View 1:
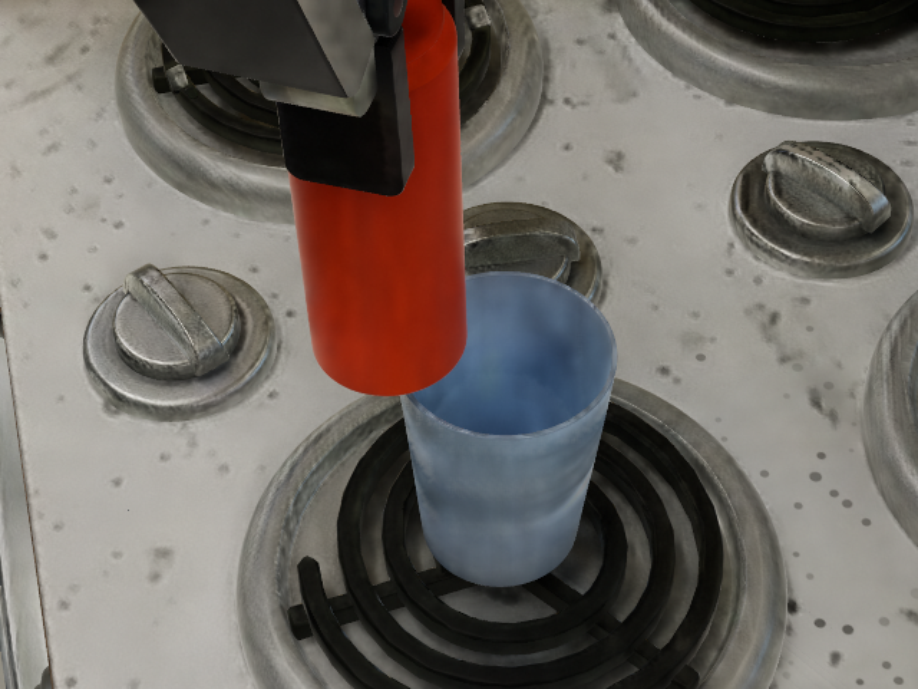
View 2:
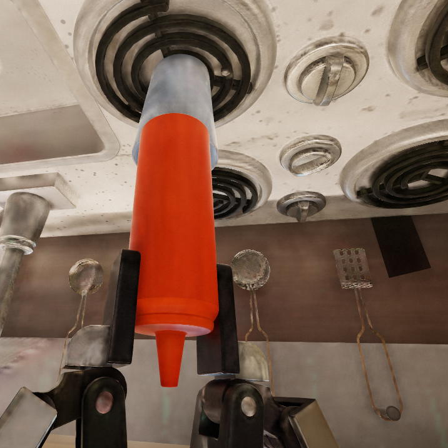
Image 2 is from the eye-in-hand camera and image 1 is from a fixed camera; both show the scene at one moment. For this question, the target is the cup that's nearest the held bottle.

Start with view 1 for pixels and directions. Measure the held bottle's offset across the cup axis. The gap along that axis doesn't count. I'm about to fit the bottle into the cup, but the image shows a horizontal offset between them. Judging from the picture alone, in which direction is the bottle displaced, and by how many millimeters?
Left, 24.8 mm.
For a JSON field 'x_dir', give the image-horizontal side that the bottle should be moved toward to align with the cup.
right
